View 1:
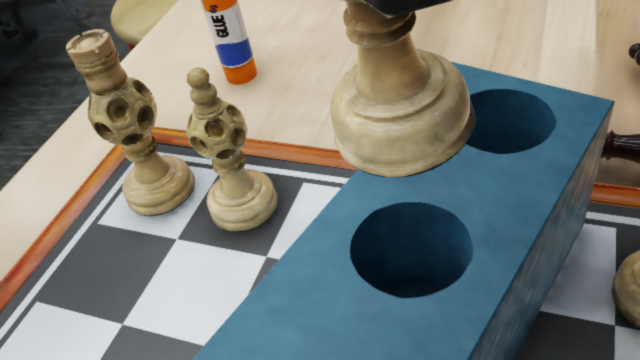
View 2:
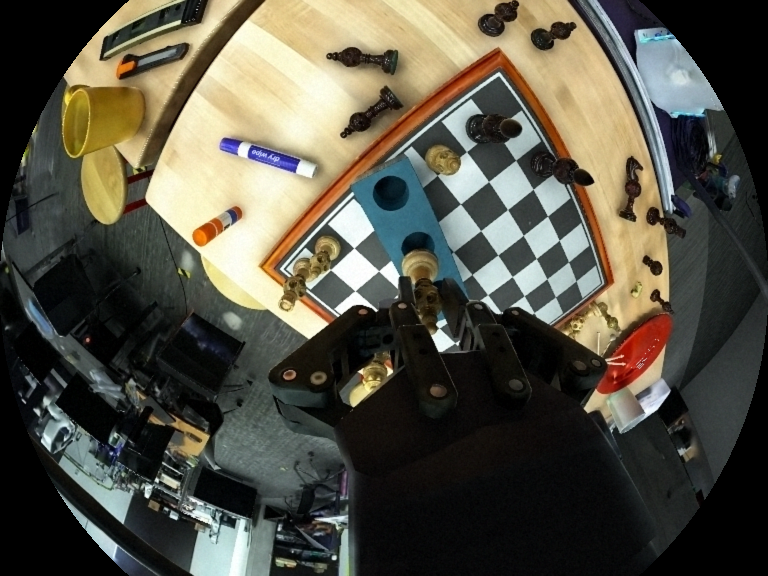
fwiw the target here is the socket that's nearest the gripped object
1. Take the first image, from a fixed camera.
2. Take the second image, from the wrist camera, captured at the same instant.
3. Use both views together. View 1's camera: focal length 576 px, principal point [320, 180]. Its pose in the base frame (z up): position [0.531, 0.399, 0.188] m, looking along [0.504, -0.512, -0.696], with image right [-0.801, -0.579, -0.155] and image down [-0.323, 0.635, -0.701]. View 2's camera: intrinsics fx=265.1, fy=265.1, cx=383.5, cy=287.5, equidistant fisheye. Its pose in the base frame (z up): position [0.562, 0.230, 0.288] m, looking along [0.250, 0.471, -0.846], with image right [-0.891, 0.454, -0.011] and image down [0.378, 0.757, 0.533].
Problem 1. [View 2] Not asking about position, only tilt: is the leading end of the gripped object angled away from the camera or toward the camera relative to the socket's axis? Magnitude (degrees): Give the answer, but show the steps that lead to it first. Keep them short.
If it were straight, the gripped object would be seen about 28° from end-on
It's seen about 35° from end-on
Its tail end leans 35 - 28 = 7° away from the camera, so its leading end points toward the camera
So: 7 degrees toward

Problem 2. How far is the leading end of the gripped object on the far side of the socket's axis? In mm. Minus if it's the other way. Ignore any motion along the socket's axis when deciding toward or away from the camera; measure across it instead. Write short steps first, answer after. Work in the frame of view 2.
View 2: leading end at [420, 264], socket at [418, 247]
View 1: leading end at [403, 126], socket at [410, 246]
Let g be the gap along the axis, d the offset away from view 2's camera, and s the offset to the right in view 2
s ≈ -1.8 mm
In view 2 it looks 12.4 mm out along the axis: 0.41 g + 0.91 d + 0.01 s = 12.4
In view 1 it looks 24.3 mm out along the axis: 0.62 g - 0.57 d - 0.54 s = 24.3
Solving: g = 35.5 mm, d = -2.3 mm
So: -2.3

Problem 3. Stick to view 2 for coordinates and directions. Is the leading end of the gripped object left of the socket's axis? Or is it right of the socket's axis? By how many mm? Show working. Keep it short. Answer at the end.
Leading end at [420, 264], socket at [418, 247]
Gap along the axis ≈ 35.5 mm
Pushed straight in, it lands at [415, 245]
Its miss has a component of 2.1 px left
Scale that way ≈ 1.14 px/mm
Offset = 2.1 / 1.14 = 1.8 mm
So: 1.8 mm left
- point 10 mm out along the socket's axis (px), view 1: [408, 219]
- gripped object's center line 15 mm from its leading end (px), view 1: [391, 70]
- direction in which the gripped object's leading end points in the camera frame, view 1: [0.26, 0.64, 0.73]
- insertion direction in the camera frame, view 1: [0.15, 0.70, 0.70]
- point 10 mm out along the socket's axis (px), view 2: [419, 252]
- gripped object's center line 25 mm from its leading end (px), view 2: [424, 284]
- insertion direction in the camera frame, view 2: [0.01, -0.53, 0.85]
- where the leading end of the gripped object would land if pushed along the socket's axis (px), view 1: [411, 236]

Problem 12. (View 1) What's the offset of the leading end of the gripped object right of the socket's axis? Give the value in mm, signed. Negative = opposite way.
0.4
